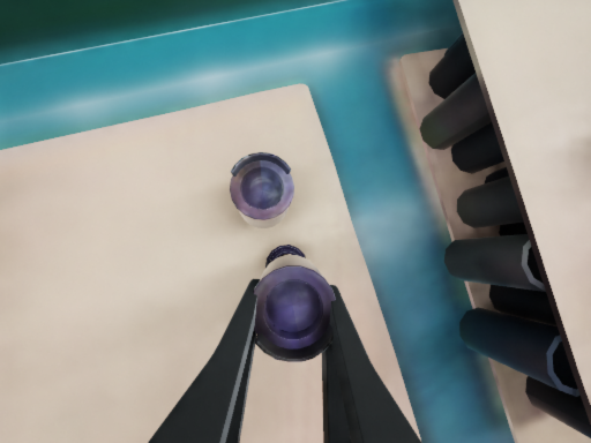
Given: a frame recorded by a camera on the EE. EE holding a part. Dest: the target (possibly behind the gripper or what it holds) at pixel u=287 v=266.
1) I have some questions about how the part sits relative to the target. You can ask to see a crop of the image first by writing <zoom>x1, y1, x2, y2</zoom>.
<zoom>230, 230, 350, 350</zoom>
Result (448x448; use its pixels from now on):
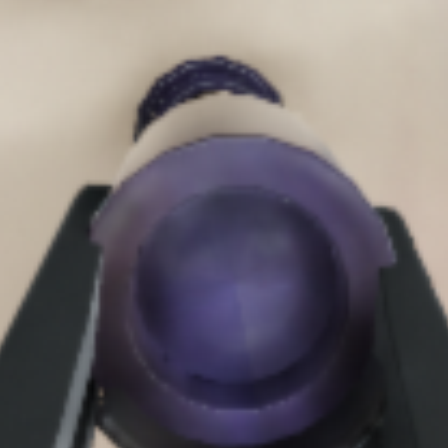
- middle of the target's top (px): (214, 137)
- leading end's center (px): (228, 206)
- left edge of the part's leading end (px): (114, 206)
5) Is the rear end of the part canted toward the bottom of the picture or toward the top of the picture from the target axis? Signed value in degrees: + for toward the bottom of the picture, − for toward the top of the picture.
+5
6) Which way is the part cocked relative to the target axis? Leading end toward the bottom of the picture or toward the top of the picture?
up
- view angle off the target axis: 5 degrees
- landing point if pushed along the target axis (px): (217, 192)
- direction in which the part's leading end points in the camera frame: [-0.04, 0.03, 1.00]
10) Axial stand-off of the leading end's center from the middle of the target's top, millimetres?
Hard to tell from nearly end-on: about 9 to 26 mm. A side view would help.
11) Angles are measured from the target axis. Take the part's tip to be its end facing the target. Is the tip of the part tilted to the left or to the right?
The tip is tilted to the right.
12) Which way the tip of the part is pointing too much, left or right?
It points too much to the right.
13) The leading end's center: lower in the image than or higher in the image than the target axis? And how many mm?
8 mm lower
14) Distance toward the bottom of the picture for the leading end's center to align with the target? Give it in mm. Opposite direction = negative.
-8
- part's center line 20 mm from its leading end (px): (232, 241)
